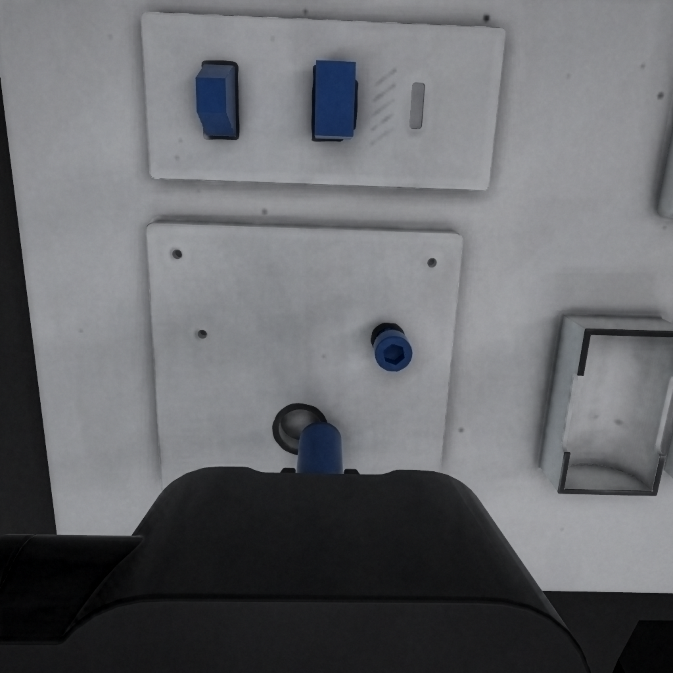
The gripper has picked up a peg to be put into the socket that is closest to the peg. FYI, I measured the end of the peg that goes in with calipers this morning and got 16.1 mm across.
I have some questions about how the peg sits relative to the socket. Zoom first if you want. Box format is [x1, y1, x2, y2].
[250, 370, 400, 520]
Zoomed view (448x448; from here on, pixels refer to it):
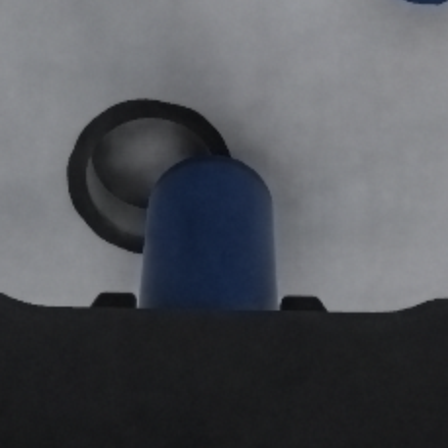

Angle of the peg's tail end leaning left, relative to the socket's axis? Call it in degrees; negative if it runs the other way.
0

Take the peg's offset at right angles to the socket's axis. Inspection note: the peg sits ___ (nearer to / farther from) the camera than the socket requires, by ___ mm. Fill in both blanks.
Farther from, 1.3 mm

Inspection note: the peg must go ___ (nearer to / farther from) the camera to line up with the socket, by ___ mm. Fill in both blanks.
Nearer to, 1.3 mm
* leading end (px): (210, 209)
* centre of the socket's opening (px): (151, 178)
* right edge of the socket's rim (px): (217, 182)
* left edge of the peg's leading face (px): (147, 206)
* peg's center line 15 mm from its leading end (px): (209, 269)
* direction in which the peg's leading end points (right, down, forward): [-0.02, -0.30, 0.95]
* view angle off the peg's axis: 28°

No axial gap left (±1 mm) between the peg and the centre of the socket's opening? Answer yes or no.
no
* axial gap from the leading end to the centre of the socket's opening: 5.3 mm
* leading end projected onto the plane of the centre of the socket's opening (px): (211, 190)
